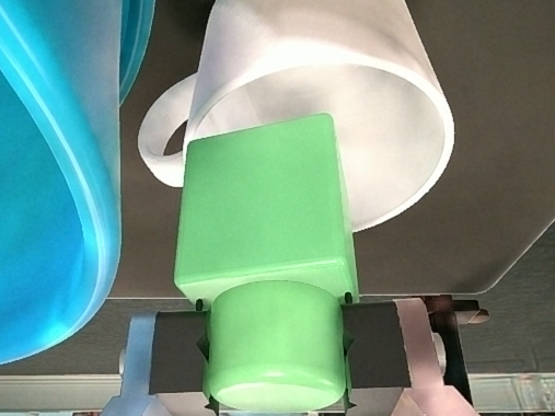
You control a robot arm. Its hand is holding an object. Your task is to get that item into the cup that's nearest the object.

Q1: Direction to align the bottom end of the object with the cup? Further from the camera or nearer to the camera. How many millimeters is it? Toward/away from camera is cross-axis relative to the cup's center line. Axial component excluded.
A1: further, 3.2 mm
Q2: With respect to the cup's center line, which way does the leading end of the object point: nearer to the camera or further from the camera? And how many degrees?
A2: further, 1 degree
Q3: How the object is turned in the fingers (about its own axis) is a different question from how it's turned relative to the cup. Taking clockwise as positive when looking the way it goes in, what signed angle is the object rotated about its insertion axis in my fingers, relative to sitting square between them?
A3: -10°
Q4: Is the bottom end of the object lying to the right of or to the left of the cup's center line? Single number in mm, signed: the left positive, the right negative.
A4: 9.2
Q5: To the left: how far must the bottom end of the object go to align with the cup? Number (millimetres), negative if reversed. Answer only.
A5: -9.2
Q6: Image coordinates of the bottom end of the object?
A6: (273,172)
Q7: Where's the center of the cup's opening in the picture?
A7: (312,167)
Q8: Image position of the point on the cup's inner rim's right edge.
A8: (442,157)
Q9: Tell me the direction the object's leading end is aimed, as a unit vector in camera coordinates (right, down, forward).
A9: [0.03, -0.87, 0.49]
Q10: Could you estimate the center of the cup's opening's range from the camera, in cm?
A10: 12.2 cm
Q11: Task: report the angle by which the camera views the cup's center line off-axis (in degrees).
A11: 51 degrees
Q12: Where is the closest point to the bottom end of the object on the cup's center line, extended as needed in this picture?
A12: (313,177)
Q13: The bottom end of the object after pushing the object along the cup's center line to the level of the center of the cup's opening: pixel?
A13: (272,161)
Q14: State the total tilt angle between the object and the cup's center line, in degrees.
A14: 1 degree
